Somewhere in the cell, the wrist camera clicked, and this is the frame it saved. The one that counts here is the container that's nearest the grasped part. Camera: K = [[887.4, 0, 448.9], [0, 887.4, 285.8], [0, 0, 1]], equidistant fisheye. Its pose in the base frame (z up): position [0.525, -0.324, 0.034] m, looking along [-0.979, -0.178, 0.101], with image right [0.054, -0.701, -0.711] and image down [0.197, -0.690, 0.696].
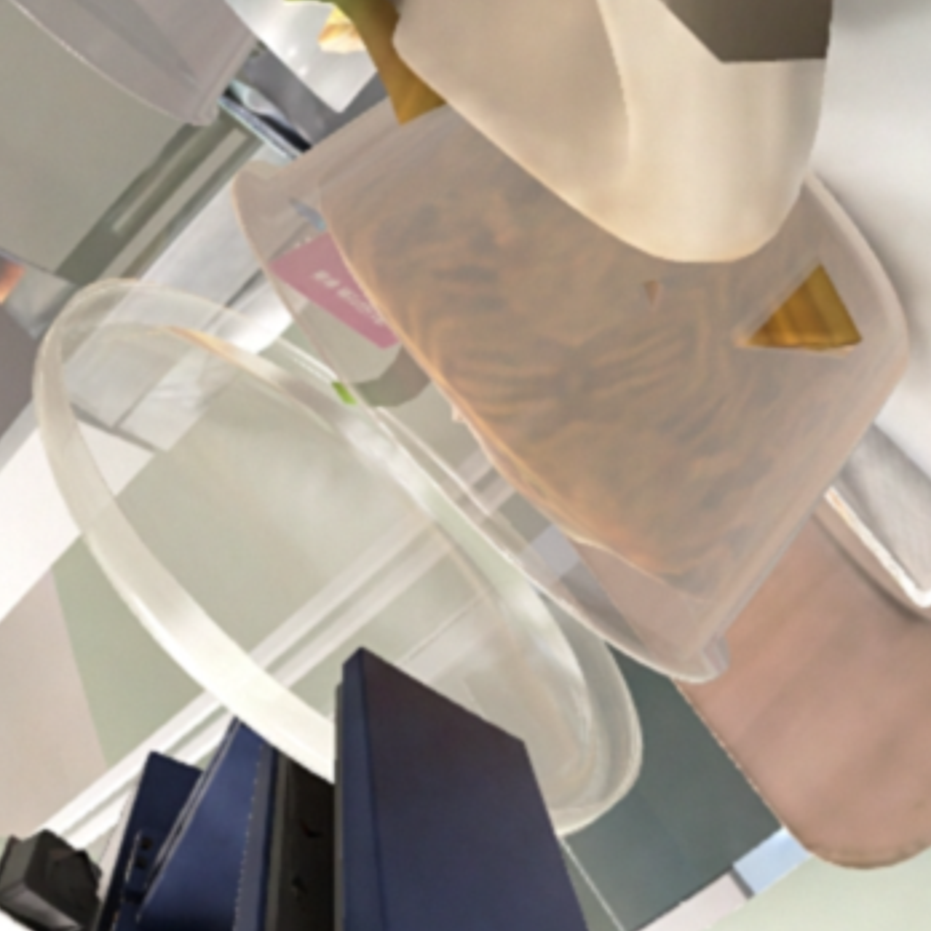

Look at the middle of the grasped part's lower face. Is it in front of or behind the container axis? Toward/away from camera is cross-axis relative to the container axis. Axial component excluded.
in front

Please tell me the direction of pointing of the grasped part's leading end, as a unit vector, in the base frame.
[-0.02, 0.09, -1.00]

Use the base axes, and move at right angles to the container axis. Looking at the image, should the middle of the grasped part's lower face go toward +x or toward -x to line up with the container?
-x

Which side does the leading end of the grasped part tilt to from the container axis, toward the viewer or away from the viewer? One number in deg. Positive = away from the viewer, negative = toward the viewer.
0
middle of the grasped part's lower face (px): [375, 515]
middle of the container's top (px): [488, 414]
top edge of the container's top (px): [265, 175]
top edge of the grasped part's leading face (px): [130, 278]
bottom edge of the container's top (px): [714, 649]
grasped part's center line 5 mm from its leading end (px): [358, 535]
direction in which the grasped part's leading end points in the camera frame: [0.65, -0.76, -0.09]
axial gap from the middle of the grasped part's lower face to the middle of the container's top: 25.6 mm
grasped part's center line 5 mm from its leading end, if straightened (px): [356, 533]
